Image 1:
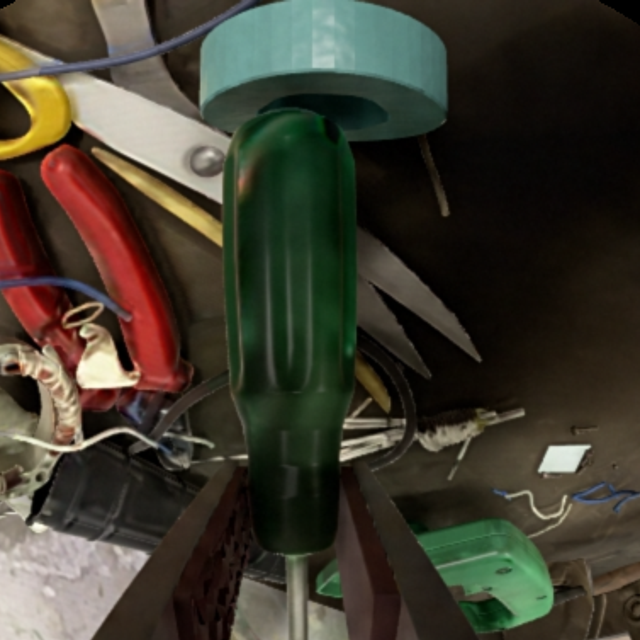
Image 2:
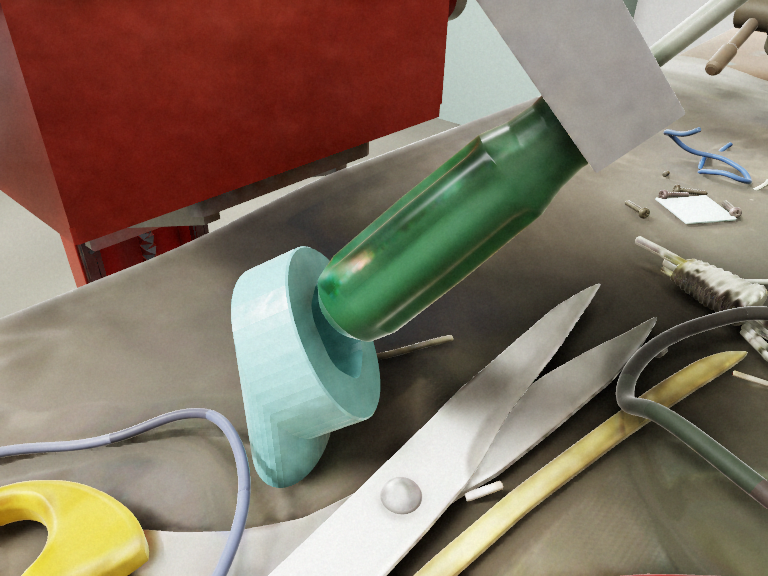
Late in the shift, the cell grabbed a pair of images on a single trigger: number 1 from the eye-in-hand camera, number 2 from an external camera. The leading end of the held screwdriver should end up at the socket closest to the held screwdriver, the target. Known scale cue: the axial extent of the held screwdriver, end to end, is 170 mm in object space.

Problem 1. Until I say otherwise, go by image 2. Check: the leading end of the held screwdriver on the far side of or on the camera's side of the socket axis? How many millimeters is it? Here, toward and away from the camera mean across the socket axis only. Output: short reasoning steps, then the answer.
Image 2: leading end at (335, 316), socket at (338, 330)
Image 1: leading end at (289, 121), socket at (323, 114)
Let g be the gap along the axis, d the offset away from image 2's camera, and s the offset downward in image 2
s ≈ -4.1 mm
In image 2 it looks 0.6 mm out along the axis: 0.93 g + 0.37 d = 0.6
In image 1 it looks -7.3 mm across the axis (right is positive): 0.83 d - 0.56 s = -7.3
Solving: g = 5.2 mm, d = -11.6 mm
Answer: camera's side, 11.6 mm
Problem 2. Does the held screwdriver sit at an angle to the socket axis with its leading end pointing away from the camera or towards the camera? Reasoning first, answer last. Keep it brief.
If it were straight, the held screwdriver would be seen about 69° from end-on
It's seen about 62° from end-on
Its rear end leans 69 - 62 = 7° towards the camera, so its leading end points away from the camera
Answer: away
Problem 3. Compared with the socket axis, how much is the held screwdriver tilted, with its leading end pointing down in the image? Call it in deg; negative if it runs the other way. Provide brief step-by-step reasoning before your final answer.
Leading end at (335, 316)
50 mm back along its center line: (469, 208)
If it were straight, that would be at (497, 250)
The difference has a component of 48.0 px up in the image
At about 3.81 px/mm, that's 48.0 / 3.81 = 12.6 mm
Its rear end leans asin(12.6 / 50) = 15° that way, so its leading end points down in the image
Answer: +15
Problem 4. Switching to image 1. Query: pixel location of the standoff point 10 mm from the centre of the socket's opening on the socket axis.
(323, 149)
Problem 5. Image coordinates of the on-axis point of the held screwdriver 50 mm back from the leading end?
(291, 325)
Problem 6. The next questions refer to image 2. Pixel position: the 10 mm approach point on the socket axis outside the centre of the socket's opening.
(366, 318)
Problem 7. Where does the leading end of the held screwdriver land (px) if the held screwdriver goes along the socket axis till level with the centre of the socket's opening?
(320, 323)
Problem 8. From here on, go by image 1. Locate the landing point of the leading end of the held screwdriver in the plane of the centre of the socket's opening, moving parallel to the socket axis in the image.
(289, 102)
